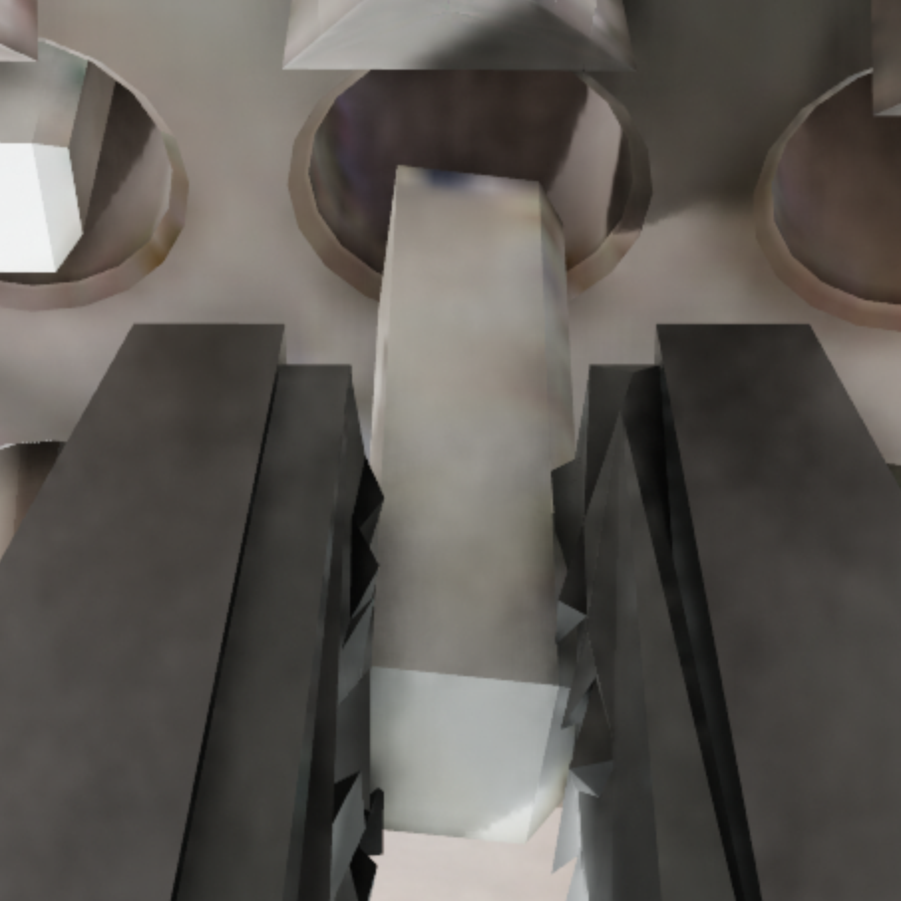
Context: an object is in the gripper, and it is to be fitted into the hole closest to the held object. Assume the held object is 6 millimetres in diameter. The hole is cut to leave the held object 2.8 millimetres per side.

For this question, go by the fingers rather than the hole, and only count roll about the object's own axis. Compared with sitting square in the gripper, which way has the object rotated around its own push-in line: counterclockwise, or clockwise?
It has rotated clockwise, by 7 degrees.
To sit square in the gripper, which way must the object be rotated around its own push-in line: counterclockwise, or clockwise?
It must be rotated counterclockwise, by 7 degrees.
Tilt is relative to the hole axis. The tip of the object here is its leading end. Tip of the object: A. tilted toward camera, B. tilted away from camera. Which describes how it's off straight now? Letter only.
B
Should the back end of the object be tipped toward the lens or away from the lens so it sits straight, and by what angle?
Away from the lens, 10°
